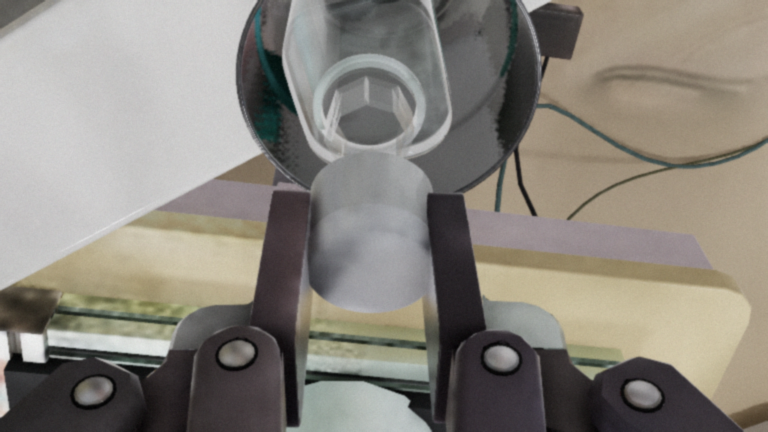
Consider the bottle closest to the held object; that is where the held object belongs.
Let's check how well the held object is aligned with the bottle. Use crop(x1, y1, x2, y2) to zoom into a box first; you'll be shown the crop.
crop(230, 70, 490, 330)
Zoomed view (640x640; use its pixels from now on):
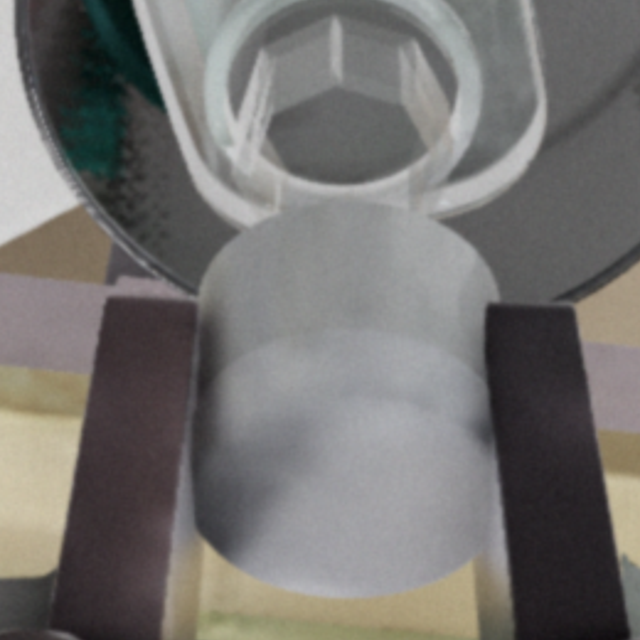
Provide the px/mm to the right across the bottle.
12.1
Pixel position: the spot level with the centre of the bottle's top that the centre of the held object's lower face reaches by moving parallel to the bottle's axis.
(348, 199)
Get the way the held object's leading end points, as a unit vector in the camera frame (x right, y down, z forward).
[-0.01, -0.73, 0.68]
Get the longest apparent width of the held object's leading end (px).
302 px
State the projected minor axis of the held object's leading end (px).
212 px
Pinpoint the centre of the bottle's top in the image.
(343, 170)
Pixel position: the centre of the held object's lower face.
(348, 310)
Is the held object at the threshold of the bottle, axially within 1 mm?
no
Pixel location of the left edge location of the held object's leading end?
(197, 310)
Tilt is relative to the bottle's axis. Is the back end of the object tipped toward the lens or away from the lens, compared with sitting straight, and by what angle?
Away from the lens, 12°
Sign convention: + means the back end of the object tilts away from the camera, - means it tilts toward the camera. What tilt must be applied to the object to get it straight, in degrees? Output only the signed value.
-12
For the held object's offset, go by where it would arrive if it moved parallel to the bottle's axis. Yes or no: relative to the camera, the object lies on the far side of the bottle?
Yes
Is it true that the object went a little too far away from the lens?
Yes
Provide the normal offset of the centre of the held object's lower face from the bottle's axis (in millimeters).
2.8 mm
